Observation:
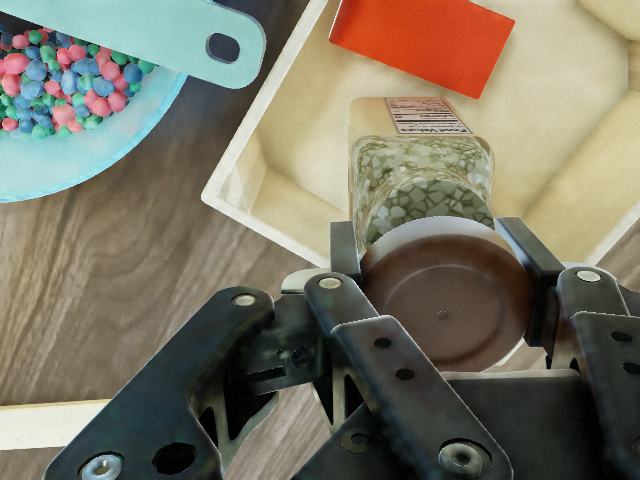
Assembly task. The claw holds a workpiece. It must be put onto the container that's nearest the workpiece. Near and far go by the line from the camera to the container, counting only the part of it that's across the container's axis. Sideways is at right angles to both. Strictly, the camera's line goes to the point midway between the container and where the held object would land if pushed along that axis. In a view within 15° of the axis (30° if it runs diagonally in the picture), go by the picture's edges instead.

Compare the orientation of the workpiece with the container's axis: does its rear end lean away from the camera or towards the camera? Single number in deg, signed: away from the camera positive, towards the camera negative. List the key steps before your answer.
If it were straight, the workpiece would be seen about 31° from end-on
It's seen about 34° from end-on
Its rear end leans 34 - 31 = 3° away from the camera, so its leading end points towards the camera
=> +3
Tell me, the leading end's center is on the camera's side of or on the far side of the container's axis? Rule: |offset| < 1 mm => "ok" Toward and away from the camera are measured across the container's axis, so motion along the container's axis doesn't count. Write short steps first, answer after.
Leading end at [435, 291], container at [430, 242]
Gap along the axis ≈ 4.2 mm
Pushed straight on, it lands at [432, 283]
Its miss has a component of 39.6 px away from the camera
Scale that way ≈ 3.3 px/mm
Offset = 39.6 / 3.3 = 12.0 mm
=> far side
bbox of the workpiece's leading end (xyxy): [351, 215, 521, 356]
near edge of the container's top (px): [408, 179]
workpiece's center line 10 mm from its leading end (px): [442, 312]
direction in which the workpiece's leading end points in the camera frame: [0.02, -0.46, 0.89]
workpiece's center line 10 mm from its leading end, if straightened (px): [441, 310]
